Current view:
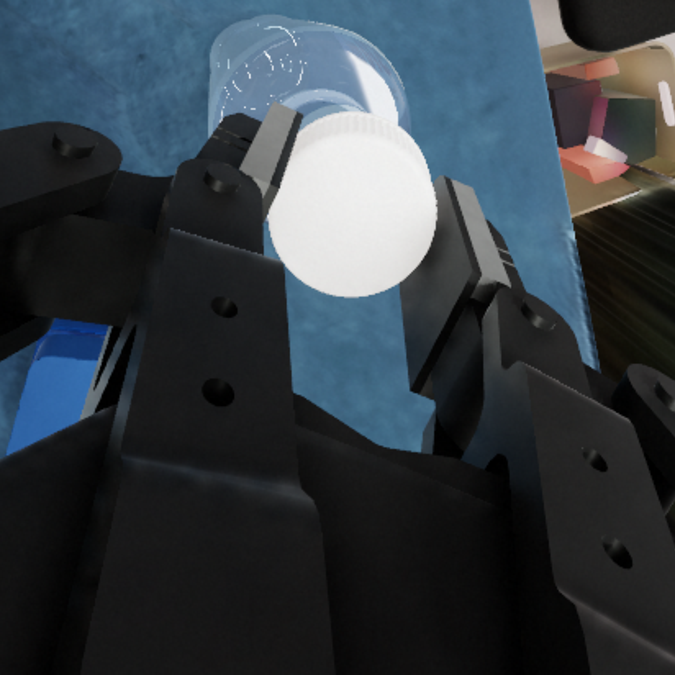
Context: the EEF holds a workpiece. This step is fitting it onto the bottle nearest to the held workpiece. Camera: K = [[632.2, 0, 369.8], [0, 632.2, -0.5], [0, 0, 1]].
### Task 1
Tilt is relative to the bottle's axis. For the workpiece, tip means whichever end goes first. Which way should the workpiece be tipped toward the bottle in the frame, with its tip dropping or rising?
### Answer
dropping
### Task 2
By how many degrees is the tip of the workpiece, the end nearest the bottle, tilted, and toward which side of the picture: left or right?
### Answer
12.3° to the right
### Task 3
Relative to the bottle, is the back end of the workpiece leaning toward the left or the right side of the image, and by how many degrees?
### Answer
Toward the left side, 12.3 degrees
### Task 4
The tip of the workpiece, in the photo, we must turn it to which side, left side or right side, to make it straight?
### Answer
left
